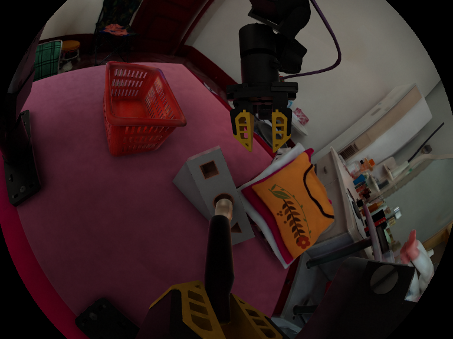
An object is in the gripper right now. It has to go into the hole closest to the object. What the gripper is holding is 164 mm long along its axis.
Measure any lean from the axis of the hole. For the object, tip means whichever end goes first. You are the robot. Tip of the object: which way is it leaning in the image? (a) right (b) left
a
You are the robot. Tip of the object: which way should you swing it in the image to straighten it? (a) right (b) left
b
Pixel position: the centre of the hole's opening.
[223, 202]
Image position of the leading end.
[224, 205]
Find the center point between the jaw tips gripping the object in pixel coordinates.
[212, 289]
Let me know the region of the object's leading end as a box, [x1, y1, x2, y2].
[216, 198, 232, 212]
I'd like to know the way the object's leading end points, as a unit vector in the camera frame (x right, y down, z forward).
[-0.02, -0.26, 0.96]
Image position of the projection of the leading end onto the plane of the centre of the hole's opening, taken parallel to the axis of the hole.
[223, 202]
